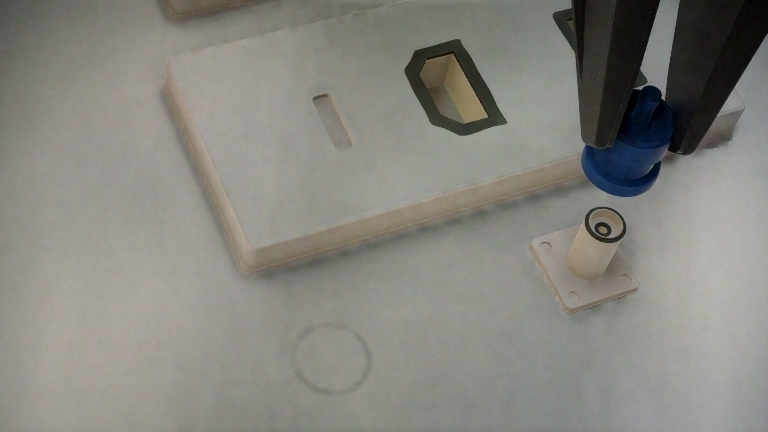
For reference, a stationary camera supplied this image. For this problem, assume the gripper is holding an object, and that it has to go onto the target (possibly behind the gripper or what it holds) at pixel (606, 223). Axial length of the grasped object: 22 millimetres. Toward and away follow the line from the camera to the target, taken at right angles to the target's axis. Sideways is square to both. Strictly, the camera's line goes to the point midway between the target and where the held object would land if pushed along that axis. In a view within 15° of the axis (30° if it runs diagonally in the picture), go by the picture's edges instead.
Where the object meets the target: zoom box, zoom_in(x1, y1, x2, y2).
zoom_in(460, 0, 730, 270)
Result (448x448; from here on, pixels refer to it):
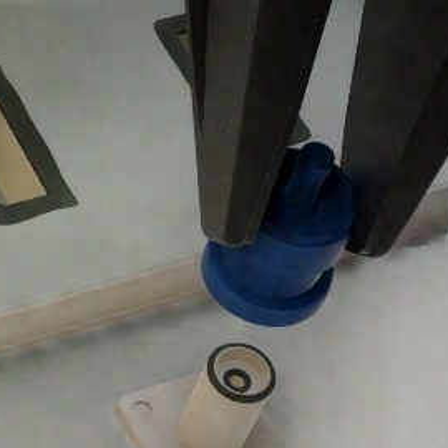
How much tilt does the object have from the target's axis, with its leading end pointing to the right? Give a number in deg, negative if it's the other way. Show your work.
Leading end at [263, 275]
20 mm back along its center line: [312, 166]
If it were straight, that would be at [317, 167]
The difference has a component of 4.6 px to the left
At about 9.53 px/mm, that's 4.6 / 9.53 = 0.5 mm
Its back end leans asin(0.5 / 20) = 1° that way, so its leading end points to the right
So: 1
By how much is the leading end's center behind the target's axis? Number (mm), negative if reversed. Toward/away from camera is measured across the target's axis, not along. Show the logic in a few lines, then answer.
Leading end at [263, 275], target at [242, 370]
Gap along the axis ≈ 16.2 mm
Pushed straight on, it lands at [224, 353]
Its miss has a component of 7.6 px away from the viewer
Scale that way ≈ 6.76 px/mm
Offset = 7.6 / 6.76 = 1.1 mm
So: 1.1
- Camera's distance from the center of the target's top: 28.5 cm
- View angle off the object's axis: 39°
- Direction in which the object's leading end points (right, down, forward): [-0.12, 0.55, 0.83]
